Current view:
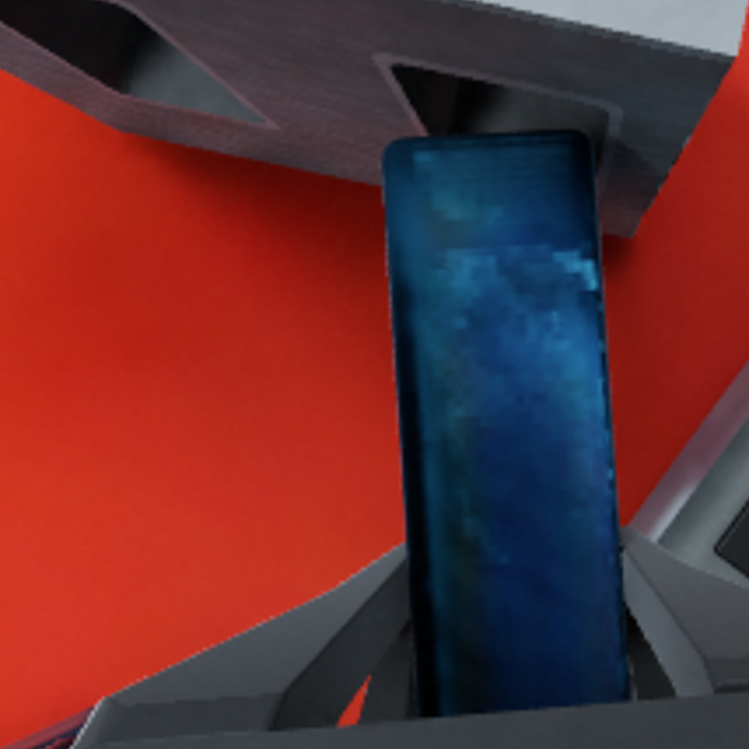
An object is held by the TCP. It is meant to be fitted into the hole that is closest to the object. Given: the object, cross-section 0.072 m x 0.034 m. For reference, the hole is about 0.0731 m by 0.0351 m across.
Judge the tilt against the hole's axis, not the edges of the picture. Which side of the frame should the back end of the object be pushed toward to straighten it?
Left
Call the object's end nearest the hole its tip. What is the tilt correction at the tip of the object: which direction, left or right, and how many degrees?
Right, 15.5°
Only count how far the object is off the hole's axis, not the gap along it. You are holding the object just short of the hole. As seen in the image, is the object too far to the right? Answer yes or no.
No
